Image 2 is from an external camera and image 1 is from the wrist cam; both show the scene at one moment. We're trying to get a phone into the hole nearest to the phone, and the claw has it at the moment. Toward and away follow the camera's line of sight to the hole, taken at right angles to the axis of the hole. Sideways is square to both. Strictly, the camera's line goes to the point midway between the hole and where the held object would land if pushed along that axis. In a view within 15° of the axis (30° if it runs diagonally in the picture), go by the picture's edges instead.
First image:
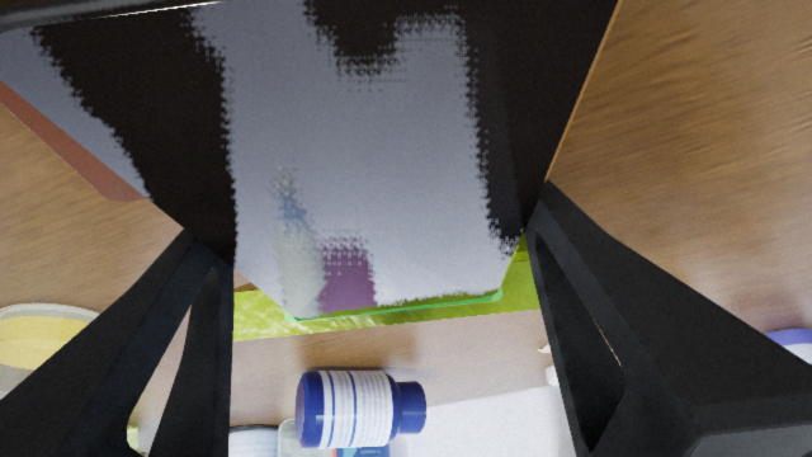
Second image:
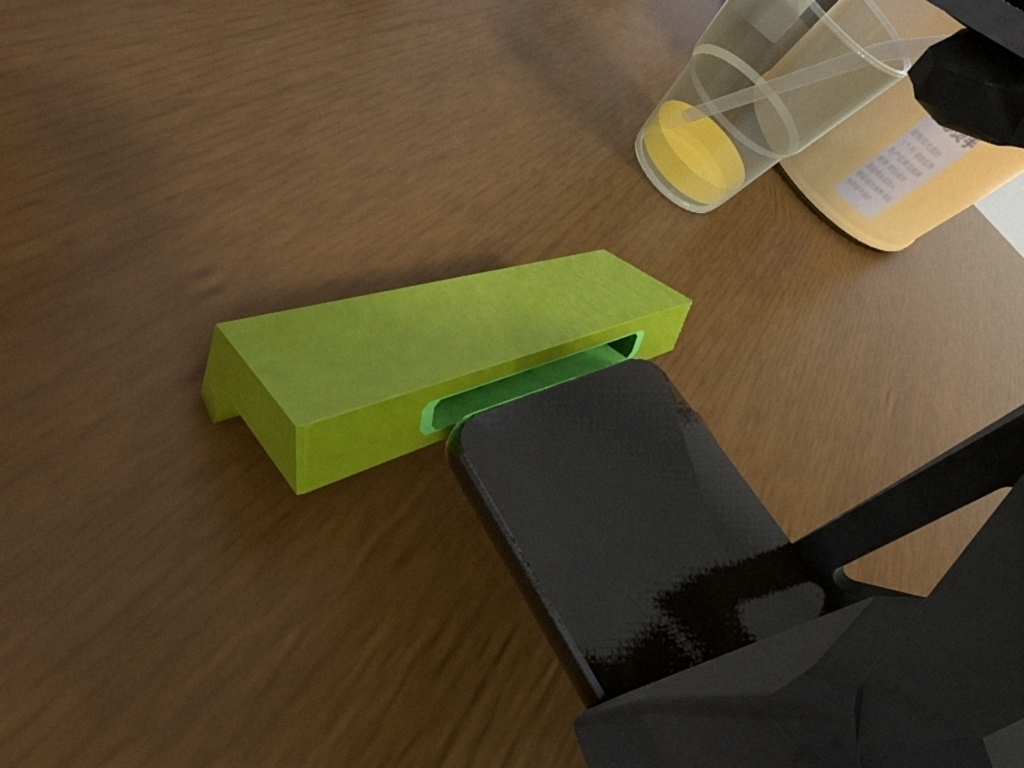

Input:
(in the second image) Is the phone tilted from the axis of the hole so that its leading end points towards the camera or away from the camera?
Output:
towards
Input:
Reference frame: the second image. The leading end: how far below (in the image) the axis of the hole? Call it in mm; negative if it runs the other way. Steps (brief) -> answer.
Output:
Leading end at [553, 388], hole at [547, 375]
Gap along the axis ≈ 4.3 mm
Pushed straight in, it lands at [542, 380]
Its miss has a component of 6.9 px down in the image
Scale that way ≈ 3.76 px/mm
Offset = 6.9 / 3.76 = 1.8 mm
=> +1.8
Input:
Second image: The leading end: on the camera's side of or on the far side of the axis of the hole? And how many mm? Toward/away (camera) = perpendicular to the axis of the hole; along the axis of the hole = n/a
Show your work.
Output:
Leading end at [553, 388], hole at [547, 375]
Gap along the axis ≈ 4.3 mm
Pushed straight in, it lands at [542, 380]
Its miss has a component of 2.0 px towards the camera
Scale that way ≈ 1.94 px/mm
Offset = 2.0 / 1.94 = 1.0 mm
=> camera's side, 1.0 mm
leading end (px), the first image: [395, 297]
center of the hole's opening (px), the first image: [391, 298]
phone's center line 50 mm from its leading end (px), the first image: [382, 256]
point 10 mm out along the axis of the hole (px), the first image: [389, 302]
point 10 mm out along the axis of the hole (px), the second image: [574, 396]
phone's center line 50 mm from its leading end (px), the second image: [666, 559]
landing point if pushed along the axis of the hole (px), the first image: [396, 296]
